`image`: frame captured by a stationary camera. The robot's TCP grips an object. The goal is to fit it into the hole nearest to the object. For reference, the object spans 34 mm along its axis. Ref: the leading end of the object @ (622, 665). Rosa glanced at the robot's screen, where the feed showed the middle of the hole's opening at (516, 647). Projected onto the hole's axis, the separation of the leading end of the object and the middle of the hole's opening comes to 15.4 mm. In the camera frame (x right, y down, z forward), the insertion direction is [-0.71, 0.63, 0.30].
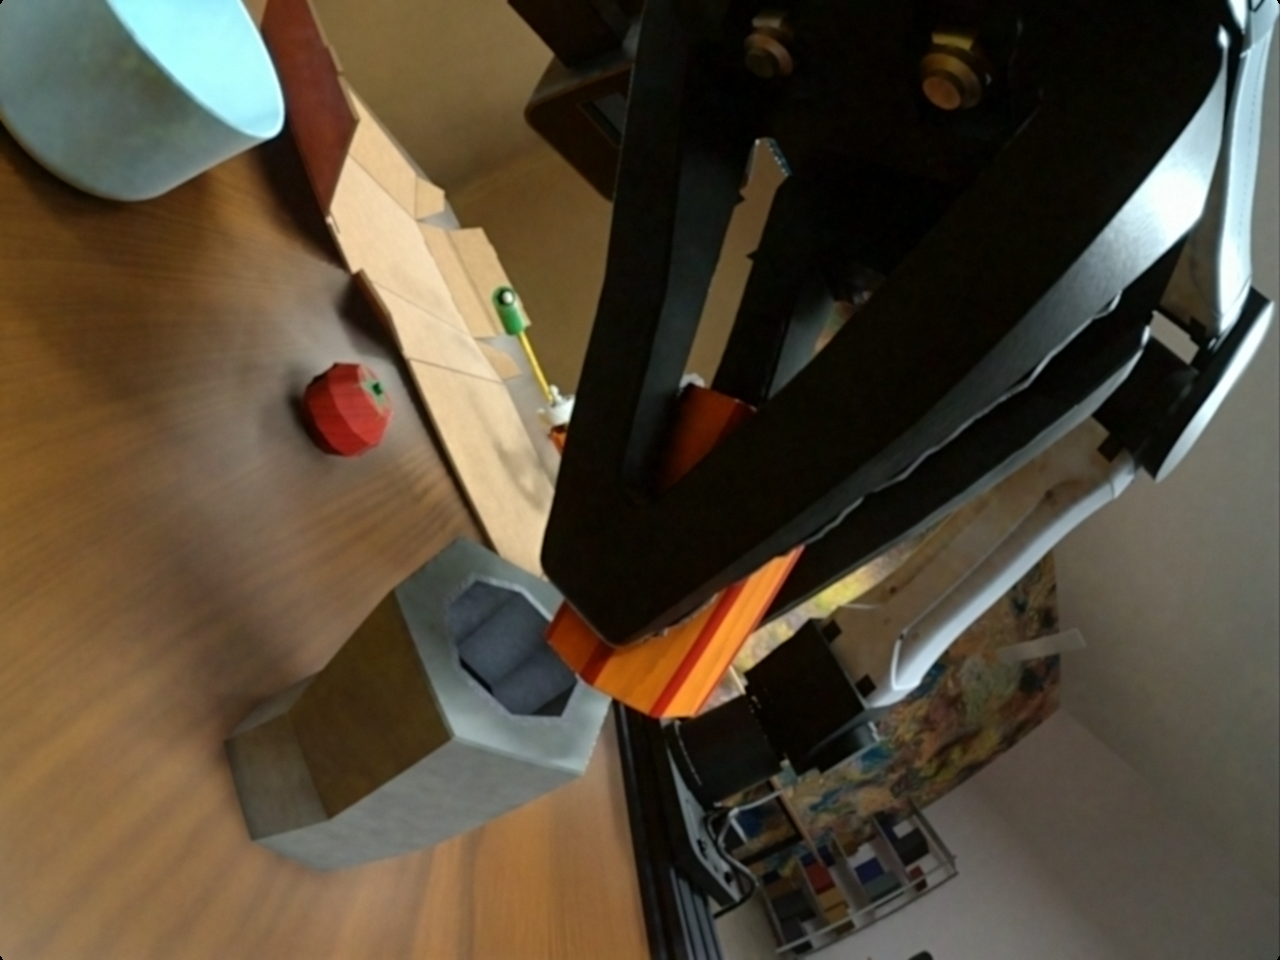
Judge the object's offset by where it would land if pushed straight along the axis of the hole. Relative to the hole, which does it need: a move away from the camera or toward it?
away

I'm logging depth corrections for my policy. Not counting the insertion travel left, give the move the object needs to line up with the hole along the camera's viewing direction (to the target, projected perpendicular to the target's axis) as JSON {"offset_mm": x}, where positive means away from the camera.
{"offset_mm": 4}

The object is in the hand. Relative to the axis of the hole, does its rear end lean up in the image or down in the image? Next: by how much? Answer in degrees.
Up, 21°

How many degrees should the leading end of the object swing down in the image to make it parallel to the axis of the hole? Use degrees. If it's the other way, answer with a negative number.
-21

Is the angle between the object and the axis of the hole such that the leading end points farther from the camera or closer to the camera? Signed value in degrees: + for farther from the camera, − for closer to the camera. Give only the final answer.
-11

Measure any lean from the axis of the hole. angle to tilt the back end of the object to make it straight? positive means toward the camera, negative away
+11°
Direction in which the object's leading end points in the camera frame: [-0.49, 0.87, 0.05]
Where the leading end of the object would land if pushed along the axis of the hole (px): (545, 717)
